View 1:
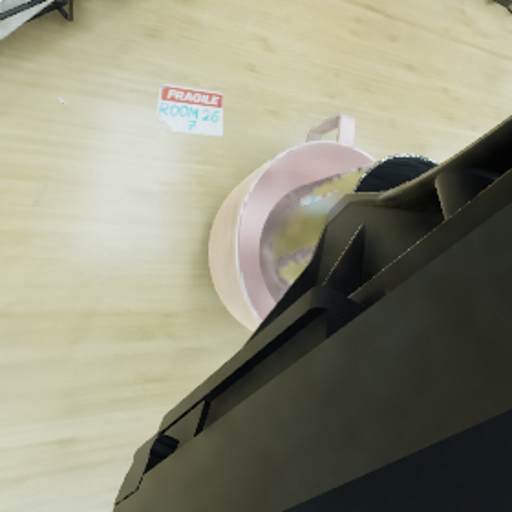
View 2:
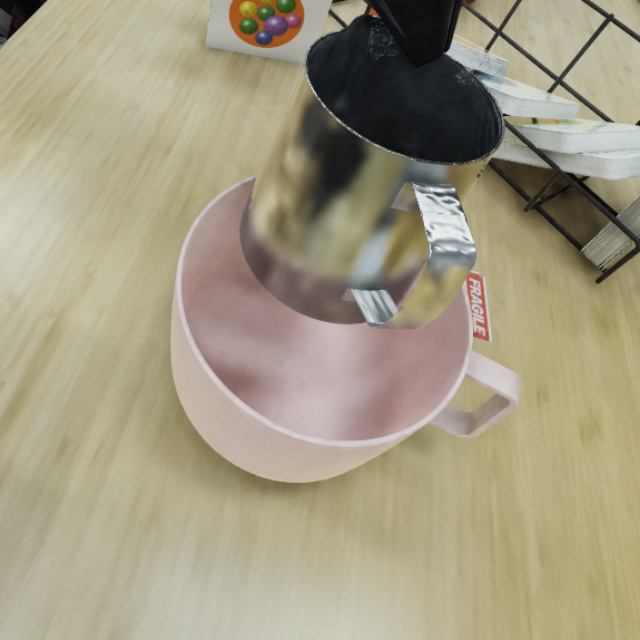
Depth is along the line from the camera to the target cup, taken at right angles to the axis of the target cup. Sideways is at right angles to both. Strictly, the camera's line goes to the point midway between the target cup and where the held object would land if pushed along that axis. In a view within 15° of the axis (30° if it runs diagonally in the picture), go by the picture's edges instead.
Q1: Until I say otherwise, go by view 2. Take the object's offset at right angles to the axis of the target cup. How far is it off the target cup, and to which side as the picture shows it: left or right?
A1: 9 mm to the left
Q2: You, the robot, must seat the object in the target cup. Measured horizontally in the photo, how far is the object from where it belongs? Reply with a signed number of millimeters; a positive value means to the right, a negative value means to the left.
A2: -9 mm
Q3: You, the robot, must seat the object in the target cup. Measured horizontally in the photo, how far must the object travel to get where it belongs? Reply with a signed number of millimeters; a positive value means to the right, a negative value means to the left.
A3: +9 mm
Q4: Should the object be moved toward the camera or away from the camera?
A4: toward the camera
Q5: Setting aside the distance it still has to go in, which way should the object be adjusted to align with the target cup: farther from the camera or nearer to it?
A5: Nearer
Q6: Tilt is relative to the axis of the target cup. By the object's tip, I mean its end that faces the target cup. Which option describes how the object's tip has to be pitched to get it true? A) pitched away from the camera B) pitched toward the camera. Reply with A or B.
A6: A
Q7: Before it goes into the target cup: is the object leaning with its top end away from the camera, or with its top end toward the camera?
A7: away
